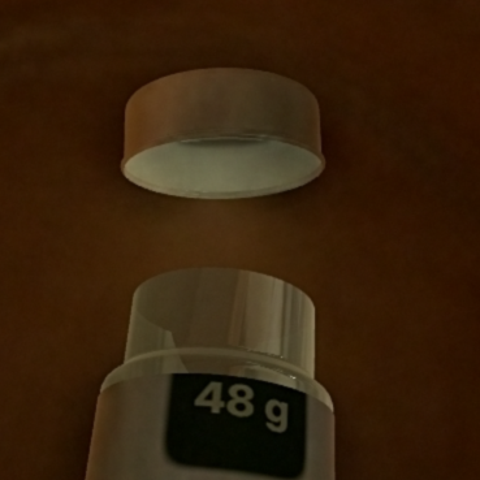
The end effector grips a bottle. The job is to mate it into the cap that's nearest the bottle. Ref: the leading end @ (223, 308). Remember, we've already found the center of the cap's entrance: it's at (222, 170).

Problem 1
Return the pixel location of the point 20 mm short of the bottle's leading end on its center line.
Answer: (215, 408)

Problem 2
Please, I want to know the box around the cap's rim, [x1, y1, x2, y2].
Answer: [124, 135, 322, 197]

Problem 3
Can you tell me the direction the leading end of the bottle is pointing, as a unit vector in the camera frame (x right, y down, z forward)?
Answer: [0.08, -0.85, 0.52]

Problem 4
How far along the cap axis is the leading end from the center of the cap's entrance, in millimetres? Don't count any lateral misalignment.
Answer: 26.8 mm

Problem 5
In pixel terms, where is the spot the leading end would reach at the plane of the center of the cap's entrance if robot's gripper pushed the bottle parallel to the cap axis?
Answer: (221, 179)

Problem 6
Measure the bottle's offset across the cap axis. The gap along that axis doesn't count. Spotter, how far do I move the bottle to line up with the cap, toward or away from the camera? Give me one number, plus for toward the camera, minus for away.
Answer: +5.8 mm

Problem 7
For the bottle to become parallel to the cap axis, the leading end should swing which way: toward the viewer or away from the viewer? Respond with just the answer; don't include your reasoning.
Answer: toward

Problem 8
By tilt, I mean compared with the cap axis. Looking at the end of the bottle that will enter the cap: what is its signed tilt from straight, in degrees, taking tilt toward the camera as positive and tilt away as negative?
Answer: -15.8°

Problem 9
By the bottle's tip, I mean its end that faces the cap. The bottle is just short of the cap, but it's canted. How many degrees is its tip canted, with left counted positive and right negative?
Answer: -4.9°

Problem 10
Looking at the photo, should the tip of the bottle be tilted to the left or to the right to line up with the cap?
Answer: To the left.

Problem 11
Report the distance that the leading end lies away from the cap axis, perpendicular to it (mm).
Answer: 5.8 mm
